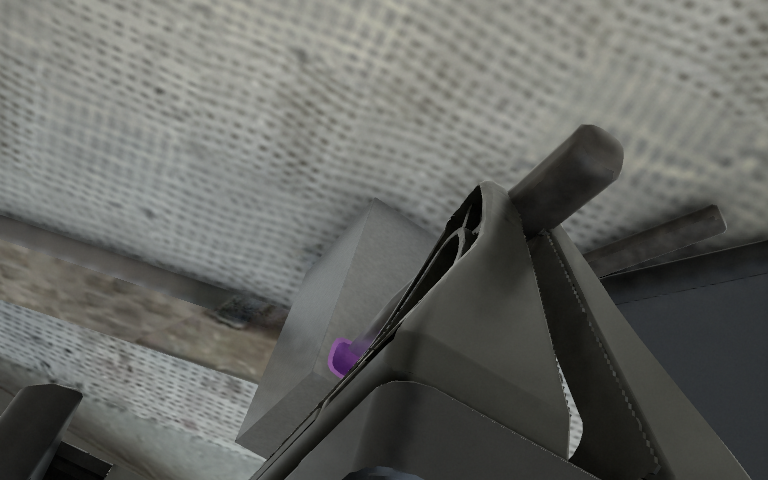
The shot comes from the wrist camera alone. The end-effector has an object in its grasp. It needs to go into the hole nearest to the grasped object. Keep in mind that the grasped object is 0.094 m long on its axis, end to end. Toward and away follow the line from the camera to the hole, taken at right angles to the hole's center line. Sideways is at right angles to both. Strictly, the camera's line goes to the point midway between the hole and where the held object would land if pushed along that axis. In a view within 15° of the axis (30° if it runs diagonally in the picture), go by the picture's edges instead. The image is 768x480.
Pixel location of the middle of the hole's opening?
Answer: (350,362)
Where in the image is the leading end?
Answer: (360,353)
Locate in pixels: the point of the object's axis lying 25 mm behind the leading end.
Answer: (404,315)
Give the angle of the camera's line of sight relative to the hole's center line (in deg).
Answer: 42.0
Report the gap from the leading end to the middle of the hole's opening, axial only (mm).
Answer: 2.6
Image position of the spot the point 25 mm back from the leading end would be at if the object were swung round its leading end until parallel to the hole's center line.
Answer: (416,304)
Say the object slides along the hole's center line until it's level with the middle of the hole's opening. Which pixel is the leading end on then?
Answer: (354,357)
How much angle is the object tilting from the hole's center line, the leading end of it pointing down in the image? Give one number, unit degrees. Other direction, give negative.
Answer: -0.4
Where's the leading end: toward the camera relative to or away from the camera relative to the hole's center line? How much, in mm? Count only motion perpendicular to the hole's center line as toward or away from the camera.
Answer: 2.0 mm away
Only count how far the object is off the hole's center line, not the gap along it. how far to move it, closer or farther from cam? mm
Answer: closer, 2.0 mm
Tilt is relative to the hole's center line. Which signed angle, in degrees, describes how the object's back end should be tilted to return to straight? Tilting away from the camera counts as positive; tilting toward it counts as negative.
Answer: +11.5°
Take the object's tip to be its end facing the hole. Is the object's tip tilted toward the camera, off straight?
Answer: No.
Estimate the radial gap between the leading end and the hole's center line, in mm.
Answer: 2.0
